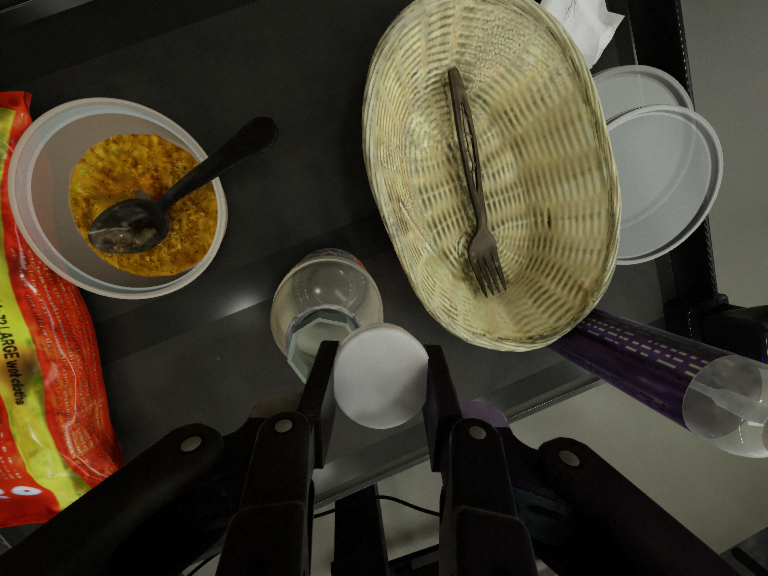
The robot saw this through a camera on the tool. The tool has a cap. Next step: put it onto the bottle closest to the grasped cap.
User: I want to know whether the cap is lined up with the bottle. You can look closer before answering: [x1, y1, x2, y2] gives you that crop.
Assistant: [250, 210, 570, 530]
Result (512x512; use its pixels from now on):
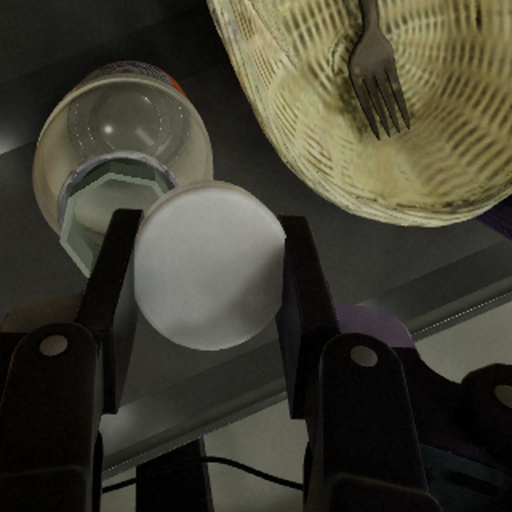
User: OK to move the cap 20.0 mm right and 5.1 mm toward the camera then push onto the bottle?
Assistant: Not yet. That move goes the wrong way. Swing the cap's tail end 2 deg right and 13 deg away from the camera, pivoting on its leading end. Move the cap 20.0 mm left and 5.1 mm toward the camera. Then guide it straight on.
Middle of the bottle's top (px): x=120, y=230
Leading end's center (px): x=207, y=253
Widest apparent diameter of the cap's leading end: 149 px
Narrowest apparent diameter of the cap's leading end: 145 px
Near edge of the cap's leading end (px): x=202, y=179
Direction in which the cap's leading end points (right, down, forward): [-0.07, 0.04, 1.00]
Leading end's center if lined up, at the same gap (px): x=118, y=242
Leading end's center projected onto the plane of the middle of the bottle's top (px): x=204, y=241
